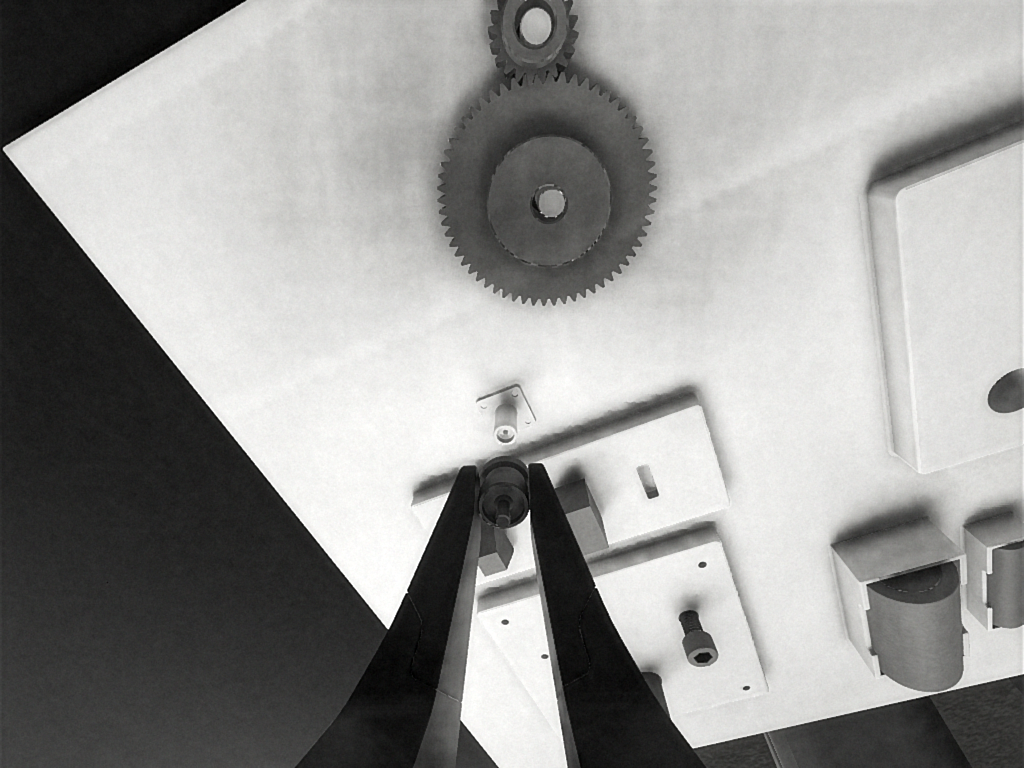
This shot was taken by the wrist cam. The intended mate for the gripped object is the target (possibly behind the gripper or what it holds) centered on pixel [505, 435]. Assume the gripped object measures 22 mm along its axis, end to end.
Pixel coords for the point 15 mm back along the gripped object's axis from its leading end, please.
[503, 506]
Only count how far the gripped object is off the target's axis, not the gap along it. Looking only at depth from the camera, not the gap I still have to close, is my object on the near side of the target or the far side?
It's on the near side.
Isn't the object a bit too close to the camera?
Yes
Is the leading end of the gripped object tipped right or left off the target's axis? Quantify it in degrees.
1° right
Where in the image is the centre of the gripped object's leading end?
[505, 478]
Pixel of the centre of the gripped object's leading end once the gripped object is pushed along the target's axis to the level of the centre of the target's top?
[506, 425]
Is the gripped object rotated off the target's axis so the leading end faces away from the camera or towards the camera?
away
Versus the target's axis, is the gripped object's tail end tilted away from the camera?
no
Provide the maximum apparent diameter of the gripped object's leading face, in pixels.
52
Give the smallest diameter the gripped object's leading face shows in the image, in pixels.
46
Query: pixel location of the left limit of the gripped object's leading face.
[479, 477]
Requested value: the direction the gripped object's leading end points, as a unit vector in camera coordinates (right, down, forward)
[0.02, -0.29, 0.96]
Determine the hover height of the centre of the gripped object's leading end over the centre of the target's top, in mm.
29
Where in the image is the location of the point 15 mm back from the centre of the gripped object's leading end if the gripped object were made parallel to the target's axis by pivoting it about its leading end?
[504, 514]
